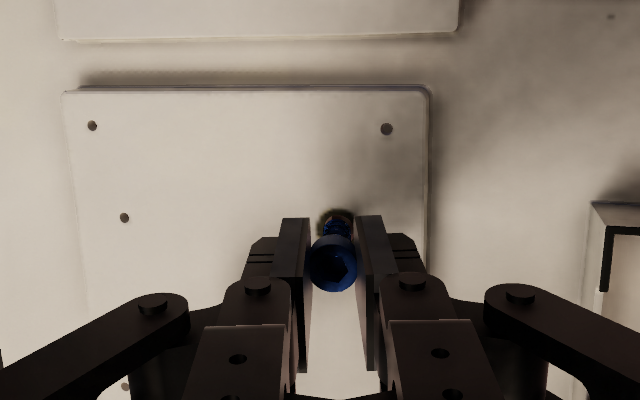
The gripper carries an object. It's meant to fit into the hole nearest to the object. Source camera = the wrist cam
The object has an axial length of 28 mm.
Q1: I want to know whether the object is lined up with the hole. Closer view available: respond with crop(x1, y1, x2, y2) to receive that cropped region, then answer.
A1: crop(280, 200, 380, 300)
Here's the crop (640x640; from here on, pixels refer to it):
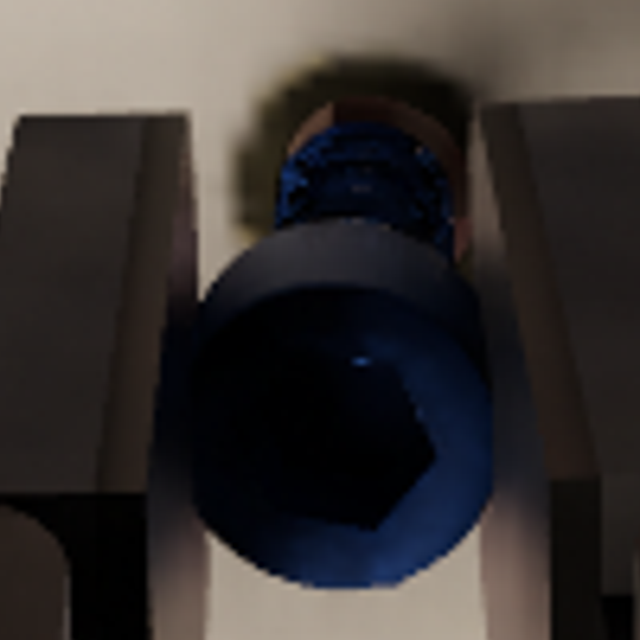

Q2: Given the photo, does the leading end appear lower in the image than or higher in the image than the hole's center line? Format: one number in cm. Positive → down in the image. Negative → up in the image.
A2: -0.01

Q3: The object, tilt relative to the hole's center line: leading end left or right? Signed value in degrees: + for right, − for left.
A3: -11

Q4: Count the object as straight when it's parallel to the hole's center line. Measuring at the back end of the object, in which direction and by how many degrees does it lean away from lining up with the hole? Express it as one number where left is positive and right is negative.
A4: -11°

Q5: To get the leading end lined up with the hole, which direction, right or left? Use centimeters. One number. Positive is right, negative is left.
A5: 0.03
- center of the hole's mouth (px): (377, 197)
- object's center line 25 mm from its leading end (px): (340, 409)
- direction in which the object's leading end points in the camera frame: [0.06, -0.27, 0.96]
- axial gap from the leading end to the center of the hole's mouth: 0.10 cm
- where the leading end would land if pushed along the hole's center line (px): (370, 194)
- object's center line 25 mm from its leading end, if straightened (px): (219, 404)
